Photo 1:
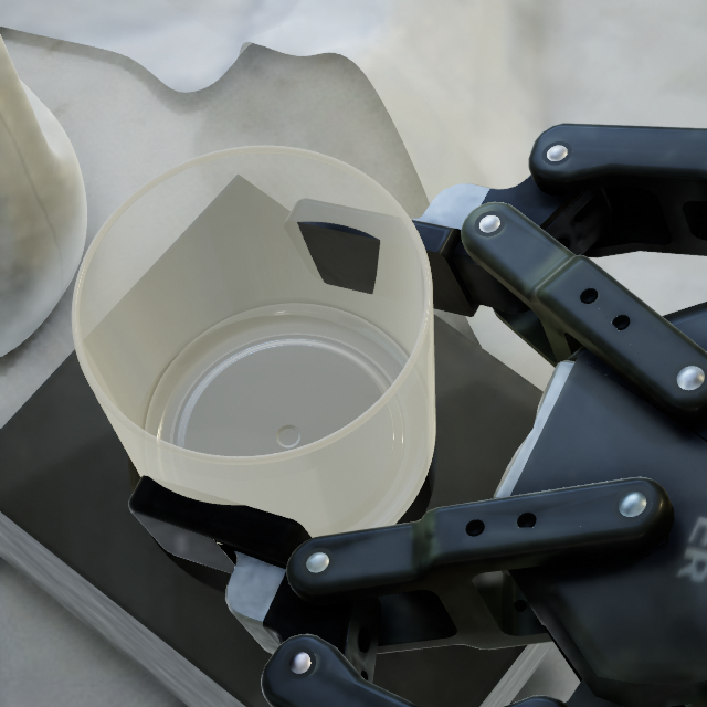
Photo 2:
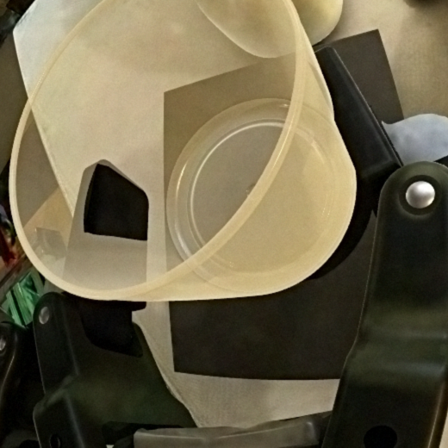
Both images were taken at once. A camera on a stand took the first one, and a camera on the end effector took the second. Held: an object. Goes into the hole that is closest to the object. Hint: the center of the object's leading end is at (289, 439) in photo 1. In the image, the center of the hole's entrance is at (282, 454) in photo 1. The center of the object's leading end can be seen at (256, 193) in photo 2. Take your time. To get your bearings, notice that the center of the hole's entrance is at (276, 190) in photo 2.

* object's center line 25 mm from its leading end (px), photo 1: (274, 384)
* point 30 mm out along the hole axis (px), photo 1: (279, 399)
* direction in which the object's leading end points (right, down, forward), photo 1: [0.09, 0.46, 0.88]
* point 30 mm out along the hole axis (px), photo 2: (238, 172)
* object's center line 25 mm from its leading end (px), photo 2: (214, 165)
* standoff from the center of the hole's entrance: 15.6 mm
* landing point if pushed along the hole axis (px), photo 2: (274, 199)
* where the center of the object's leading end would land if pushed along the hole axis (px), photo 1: (291, 467)

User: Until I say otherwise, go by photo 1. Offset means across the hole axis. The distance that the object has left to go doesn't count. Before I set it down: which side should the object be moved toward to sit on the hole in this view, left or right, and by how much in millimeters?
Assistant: Left, 1.6 millimeters

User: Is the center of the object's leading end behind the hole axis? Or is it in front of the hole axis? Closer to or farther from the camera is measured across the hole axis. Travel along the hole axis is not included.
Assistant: in front

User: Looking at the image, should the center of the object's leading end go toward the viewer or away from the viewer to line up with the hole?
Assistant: away

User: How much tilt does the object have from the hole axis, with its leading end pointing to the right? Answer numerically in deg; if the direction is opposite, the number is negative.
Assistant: 5

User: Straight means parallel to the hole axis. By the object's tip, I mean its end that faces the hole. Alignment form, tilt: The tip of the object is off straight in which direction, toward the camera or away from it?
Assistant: The tip is off straight by 4° toward the camera.
